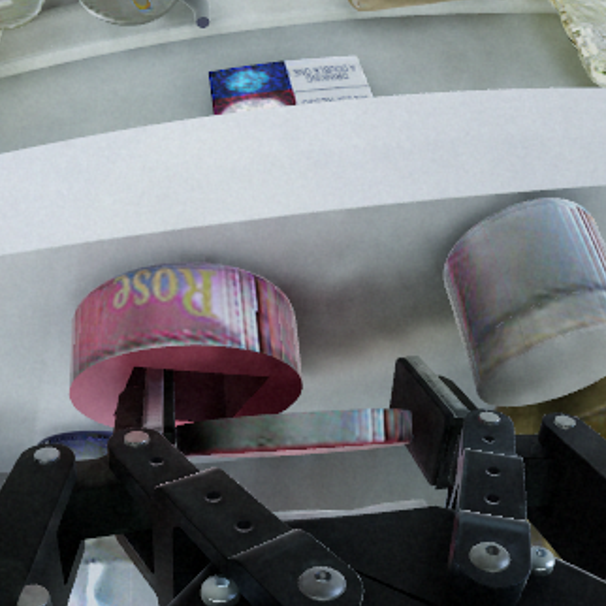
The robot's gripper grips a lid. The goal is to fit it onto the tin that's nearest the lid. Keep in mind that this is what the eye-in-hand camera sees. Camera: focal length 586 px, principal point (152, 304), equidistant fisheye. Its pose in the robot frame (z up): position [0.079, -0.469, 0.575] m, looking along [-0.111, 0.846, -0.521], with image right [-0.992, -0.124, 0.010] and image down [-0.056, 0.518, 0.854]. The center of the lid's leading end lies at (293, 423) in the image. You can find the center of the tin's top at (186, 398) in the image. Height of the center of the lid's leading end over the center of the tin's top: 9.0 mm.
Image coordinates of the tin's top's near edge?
(170, 345)
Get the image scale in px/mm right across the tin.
3.6
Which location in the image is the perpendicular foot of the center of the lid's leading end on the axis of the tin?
(187, 428)
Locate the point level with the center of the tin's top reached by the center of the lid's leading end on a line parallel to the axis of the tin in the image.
(290, 393)
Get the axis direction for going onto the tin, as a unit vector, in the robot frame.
[0.00, 0.00, -1.00]
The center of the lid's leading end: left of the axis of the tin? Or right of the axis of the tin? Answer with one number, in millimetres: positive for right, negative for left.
29
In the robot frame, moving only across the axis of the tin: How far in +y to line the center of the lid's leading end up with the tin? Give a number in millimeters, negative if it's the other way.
6
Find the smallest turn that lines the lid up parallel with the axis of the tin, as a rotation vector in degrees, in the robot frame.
[15, 2, 0]
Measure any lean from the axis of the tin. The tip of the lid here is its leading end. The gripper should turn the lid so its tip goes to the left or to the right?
So the tip goes to the left.
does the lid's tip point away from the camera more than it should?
no
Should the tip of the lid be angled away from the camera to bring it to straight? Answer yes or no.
yes
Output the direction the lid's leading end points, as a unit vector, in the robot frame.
[0.04, -0.26, -0.96]
